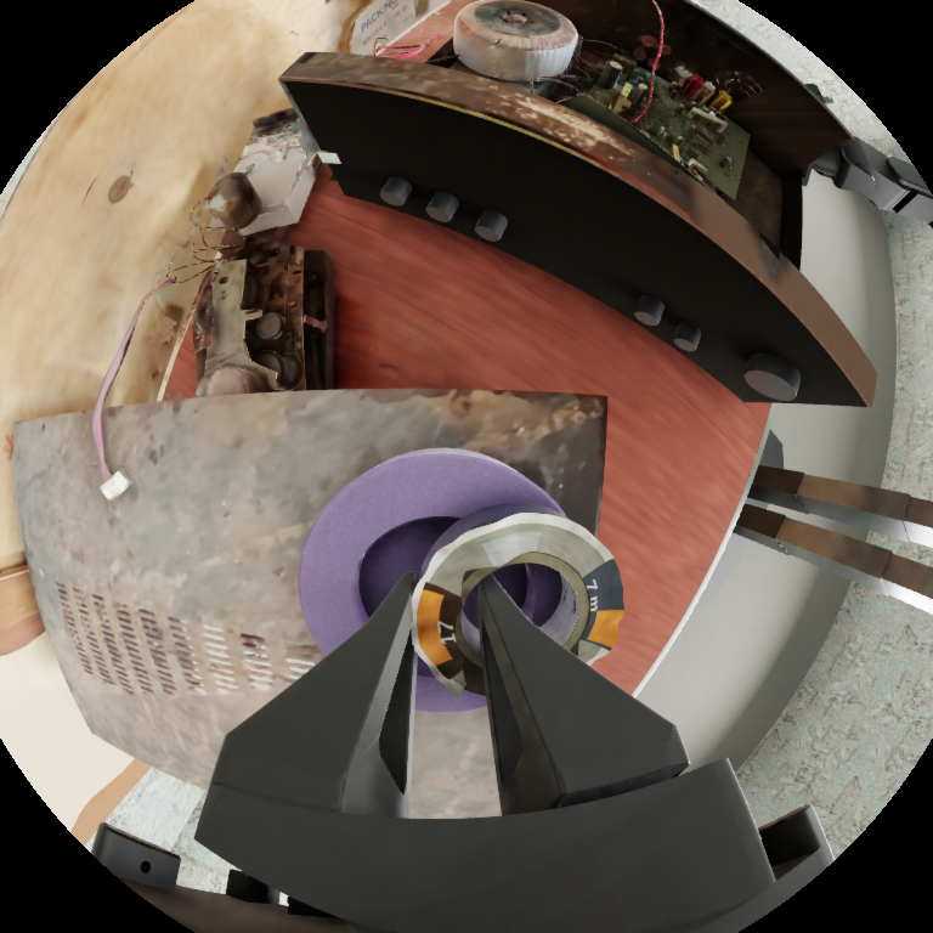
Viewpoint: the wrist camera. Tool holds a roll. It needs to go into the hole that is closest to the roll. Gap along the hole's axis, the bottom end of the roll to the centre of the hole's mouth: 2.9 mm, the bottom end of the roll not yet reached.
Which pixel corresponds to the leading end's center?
[511, 593]
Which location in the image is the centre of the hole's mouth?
[442, 606]
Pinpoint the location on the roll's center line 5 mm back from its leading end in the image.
[514, 599]
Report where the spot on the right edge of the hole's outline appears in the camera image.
[534, 589]
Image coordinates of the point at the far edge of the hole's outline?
[458, 677]
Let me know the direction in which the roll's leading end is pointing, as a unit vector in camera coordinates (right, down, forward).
[-0.04, -0.09, 1.00]
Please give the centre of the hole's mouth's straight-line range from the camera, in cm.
12.7 cm
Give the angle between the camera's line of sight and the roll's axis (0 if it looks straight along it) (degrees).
26°
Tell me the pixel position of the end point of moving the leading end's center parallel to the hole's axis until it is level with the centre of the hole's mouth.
[510, 589]
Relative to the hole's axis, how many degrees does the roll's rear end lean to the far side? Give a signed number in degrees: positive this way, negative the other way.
-1
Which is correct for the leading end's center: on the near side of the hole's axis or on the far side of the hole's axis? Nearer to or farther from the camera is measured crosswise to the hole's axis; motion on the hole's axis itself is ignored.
Near side
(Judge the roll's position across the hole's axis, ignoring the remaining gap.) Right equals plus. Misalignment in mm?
23.2 mm
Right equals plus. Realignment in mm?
-23.2 mm
